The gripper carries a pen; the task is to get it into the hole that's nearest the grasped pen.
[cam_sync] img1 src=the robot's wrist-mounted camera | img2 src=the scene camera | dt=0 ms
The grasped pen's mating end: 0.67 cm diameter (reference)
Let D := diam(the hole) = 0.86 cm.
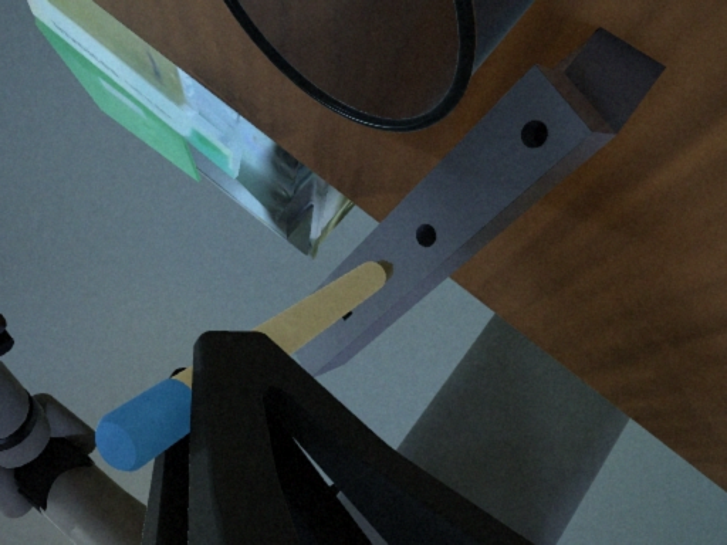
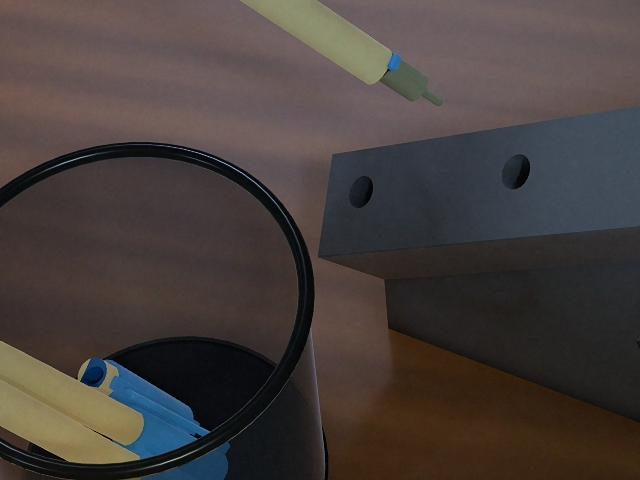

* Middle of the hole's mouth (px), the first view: (425, 235)
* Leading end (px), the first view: (391, 265)
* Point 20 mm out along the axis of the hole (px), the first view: (394, 241)
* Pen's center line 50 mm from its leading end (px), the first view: (320, 313)
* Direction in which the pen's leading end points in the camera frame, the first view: [0.40, -0.25, 0.88]
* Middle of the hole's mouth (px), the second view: (515, 171)
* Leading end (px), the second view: (441, 103)
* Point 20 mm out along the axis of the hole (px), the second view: (458, 147)
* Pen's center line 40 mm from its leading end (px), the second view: (305, 13)
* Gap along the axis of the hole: 28.1 mm
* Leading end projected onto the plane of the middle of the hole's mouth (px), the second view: (522, 140)
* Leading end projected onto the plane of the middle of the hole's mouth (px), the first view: (436, 253)
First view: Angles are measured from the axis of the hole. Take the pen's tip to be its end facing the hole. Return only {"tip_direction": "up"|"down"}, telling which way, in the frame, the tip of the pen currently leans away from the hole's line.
{"tip_direction": "up"}
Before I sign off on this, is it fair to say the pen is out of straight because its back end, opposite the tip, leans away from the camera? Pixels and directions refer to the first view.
No
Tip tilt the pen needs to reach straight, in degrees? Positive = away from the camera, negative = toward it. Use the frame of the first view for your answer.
-13°
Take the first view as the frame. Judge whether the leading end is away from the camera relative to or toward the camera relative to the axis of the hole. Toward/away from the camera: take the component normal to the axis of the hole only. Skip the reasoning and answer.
Toward
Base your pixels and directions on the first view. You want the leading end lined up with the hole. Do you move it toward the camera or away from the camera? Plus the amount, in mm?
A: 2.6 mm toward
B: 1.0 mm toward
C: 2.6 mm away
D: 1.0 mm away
C
